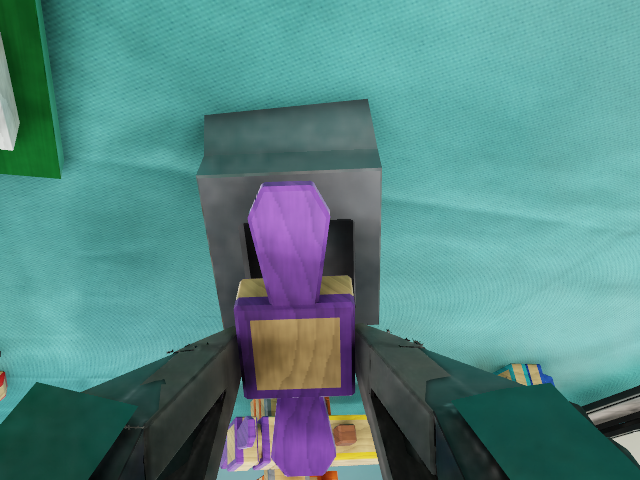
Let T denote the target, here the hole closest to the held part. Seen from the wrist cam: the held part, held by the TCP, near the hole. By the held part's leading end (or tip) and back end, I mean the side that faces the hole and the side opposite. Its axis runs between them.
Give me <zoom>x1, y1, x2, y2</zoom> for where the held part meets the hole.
<zoom>200, 170, 430, 400</zoom>
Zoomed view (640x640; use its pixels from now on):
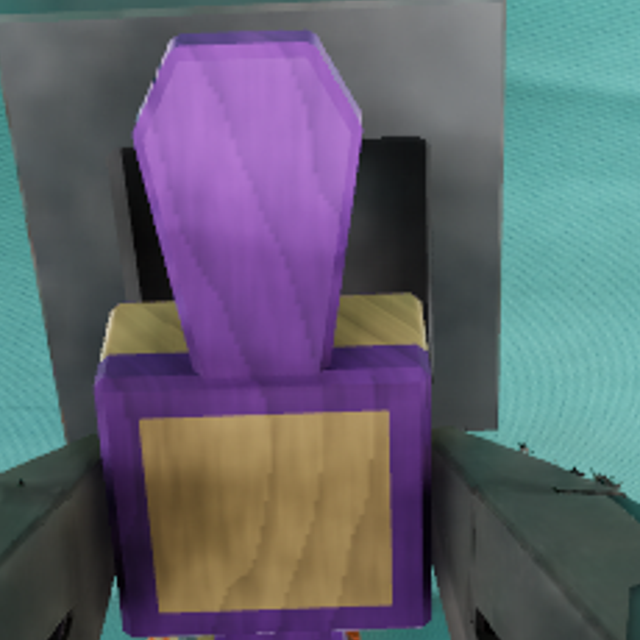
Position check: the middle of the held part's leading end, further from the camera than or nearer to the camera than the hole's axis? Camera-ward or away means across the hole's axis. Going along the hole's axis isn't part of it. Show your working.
Leading end at [273, 421], hole at [277, 275]
Gap along the axis ≈ 18.1 mm
Pushed straight in, it lands at [277, 318]
Its miss has a component of 43.2 px further from the camera
Scale that way ≈ 7.03 px/mm
Offset = 43.2 / 7.03 = 6.1 mm
Final answer: Further
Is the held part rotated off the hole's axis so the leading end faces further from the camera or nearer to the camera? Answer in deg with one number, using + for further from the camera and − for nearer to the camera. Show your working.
Leading end at [273, 421]
10 mm back along its center line: [271, 478]
If it were straight, that would be at [270, 487]
The difference has a component of 7.9 px nearer to the camera
At about 7.4 px/mm, that's 7.9 / 7.4 = 1.1 mm
Its back end leans asin(1.1 / 10) = 6° that way, so its leading end points further from the camera
Final answer: 6
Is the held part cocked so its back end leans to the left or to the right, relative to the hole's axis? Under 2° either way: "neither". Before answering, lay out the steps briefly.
Leading end at [273, 421]
10 mm back along its center line: [271, 478]
If it were straight, that would be at [270, 487]
The difference has a component of 0.4 px to the right
At about 9.96 px/mm, that's 0.4 / 9.96 = 0.0 mm
Its back end leans asin(0.0 / 10) = 0° that way
Final answer: neither
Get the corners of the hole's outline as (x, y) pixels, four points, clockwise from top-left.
[104, 148], [430, 135], [433, 389], [140, 400]
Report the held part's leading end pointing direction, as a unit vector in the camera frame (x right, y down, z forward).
[-0.02, -0.44, 0.90]
